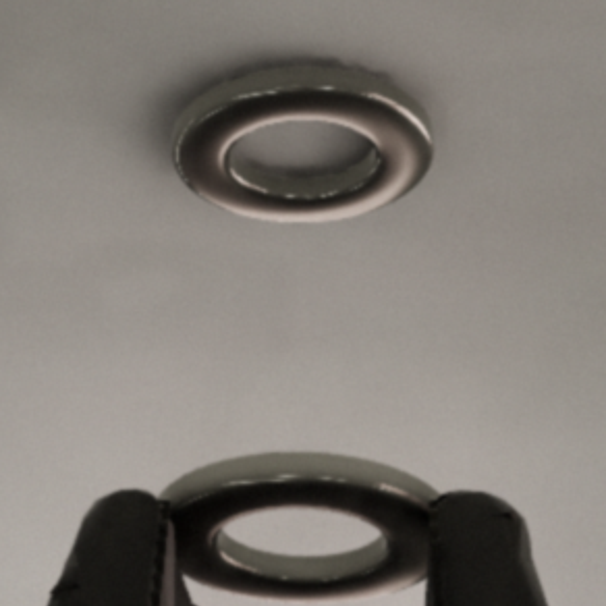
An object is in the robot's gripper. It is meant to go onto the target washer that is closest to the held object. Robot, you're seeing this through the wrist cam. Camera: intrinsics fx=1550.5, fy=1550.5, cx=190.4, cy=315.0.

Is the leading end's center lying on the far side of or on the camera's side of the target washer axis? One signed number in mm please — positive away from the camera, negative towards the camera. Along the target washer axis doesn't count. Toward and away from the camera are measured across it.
-2.7
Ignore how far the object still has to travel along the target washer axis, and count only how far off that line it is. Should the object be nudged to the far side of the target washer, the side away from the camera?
Yes
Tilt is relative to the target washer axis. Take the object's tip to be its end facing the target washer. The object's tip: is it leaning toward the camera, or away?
away
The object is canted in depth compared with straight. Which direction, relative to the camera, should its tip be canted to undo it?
Toward the camera
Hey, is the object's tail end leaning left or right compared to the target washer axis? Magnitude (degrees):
1° left
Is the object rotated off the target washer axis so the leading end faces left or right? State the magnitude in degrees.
1° right
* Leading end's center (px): (302, 520)
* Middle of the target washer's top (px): (302, 163)
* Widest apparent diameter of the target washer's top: 264 px
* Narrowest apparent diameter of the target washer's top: 136 px
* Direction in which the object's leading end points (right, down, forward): [0.05, -0.84, 0.54]
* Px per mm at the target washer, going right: 13.4
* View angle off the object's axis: 65°
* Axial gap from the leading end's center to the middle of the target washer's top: 28.8 mm
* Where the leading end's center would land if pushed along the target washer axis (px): (298, 143)
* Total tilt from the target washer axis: 7°
